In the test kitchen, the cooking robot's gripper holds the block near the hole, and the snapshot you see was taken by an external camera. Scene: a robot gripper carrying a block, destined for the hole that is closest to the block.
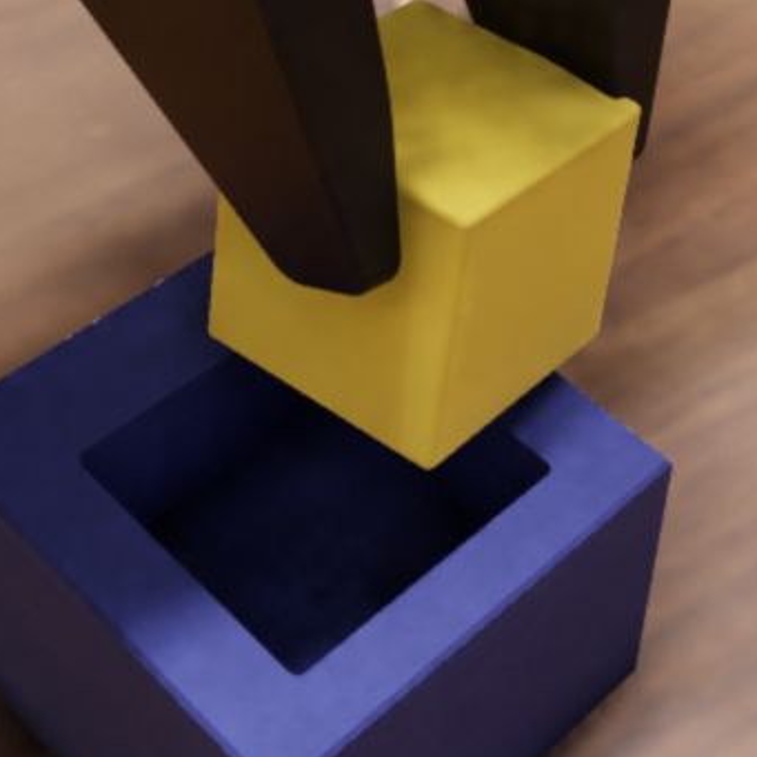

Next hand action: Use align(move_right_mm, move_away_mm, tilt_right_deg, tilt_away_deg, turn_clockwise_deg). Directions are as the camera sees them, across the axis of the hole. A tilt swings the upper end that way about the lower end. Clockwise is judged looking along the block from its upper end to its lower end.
align(-7.2, -11.3, -4, -10, 7)

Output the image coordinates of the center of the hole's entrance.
[317, 463]

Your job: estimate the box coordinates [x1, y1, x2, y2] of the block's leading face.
[203, 218, 600, 476]

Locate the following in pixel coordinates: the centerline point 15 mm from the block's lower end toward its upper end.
[426, 194]

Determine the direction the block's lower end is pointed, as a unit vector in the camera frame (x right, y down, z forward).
[-0.16, 0.89, 0.43]

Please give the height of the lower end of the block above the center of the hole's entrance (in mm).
3.0

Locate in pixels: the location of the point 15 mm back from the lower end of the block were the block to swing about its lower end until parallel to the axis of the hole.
[413, 212]

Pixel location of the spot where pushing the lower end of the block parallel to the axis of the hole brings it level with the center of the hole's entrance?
[405, 359]

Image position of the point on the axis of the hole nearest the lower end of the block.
[317, 440]
